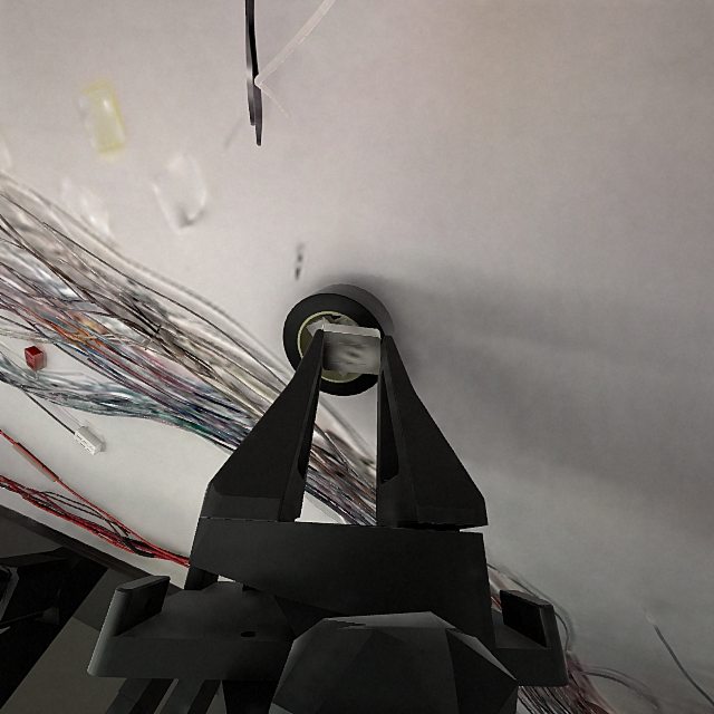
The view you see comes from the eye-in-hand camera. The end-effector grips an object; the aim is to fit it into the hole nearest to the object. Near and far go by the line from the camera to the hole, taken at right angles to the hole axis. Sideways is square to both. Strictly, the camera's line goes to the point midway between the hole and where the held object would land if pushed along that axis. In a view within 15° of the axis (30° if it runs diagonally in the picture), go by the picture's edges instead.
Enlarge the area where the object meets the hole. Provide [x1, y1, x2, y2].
[240, 210, 460, 430]
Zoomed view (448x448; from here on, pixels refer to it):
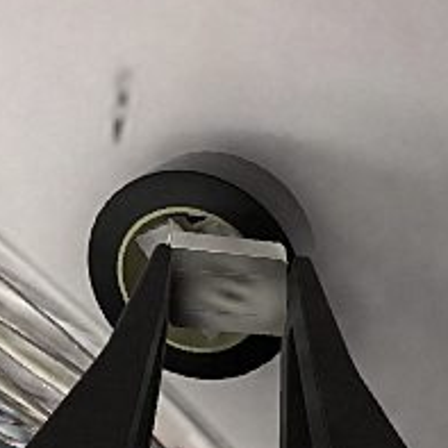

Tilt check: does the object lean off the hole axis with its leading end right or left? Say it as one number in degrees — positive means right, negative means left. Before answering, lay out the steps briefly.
Leading end at [230, 275]
10 mm back along its center line: [229, 297]
If it were straight, that would be at [216, 293]
The difference has a component of 12.9 px right
At about 4.57 px/mm, that's 12.9 / 4.57 = 2.8 mm
Its back end leans asin(2.8 / 10) = 16° that way, so its leading end points left
So: -16

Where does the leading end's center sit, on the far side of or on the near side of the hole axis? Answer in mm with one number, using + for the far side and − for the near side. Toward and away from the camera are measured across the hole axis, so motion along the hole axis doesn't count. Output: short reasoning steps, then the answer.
Leading end at [230, 275], hole at [189, 283]
Gap along the axis ≈ 5.7 mm
Pushed straight in, it lands at [237, 266]
Its miss has a component of 43.9 px to the near side
Scale that way ≈ 3.52 px/mm
Offset = 43.9 / 3.52 = 12.5 mm
So: -12.5

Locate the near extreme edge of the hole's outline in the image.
[231, 231]

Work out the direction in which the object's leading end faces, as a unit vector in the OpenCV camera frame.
[-0.01, -0.52, 0.86]

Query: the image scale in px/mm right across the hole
4.0

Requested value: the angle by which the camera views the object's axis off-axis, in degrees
29°
